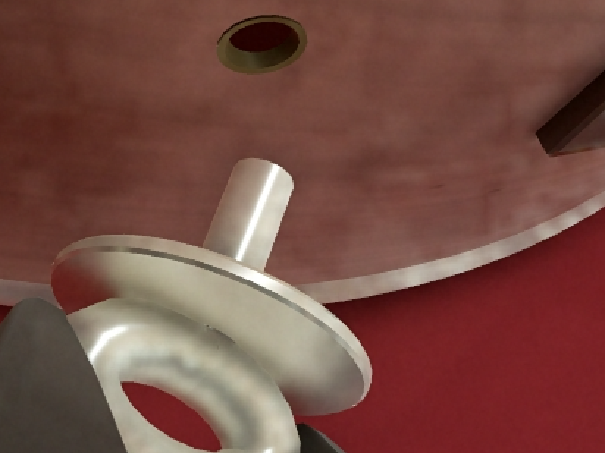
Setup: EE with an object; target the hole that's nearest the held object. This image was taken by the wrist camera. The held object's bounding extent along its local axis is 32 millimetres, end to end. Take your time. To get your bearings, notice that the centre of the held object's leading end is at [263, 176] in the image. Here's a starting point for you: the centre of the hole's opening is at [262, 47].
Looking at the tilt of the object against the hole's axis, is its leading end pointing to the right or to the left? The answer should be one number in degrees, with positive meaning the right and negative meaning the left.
24
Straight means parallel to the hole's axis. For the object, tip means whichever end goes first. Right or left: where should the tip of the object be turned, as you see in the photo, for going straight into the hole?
left
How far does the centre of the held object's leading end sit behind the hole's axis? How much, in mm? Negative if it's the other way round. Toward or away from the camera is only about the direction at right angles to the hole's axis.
6.5
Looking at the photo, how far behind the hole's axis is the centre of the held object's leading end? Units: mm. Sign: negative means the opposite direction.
6.5
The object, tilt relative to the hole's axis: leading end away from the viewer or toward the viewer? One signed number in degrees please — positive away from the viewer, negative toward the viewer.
6
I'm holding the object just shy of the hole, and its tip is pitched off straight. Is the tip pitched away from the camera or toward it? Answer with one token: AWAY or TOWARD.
AWAY
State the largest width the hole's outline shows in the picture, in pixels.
73
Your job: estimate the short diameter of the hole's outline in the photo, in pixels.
44
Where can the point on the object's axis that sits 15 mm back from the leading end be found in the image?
[208, 323]
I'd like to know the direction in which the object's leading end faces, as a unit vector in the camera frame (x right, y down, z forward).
[0.36, -0.81, 0.45]
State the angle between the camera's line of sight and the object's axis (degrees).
59
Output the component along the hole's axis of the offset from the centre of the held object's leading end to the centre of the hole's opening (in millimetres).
9.2
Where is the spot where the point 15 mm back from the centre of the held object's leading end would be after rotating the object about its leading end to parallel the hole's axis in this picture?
[286, 334]
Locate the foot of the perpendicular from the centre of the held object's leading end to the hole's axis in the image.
[276, 135]
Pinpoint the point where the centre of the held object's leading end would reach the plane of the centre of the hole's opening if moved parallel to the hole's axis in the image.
[251, 92]
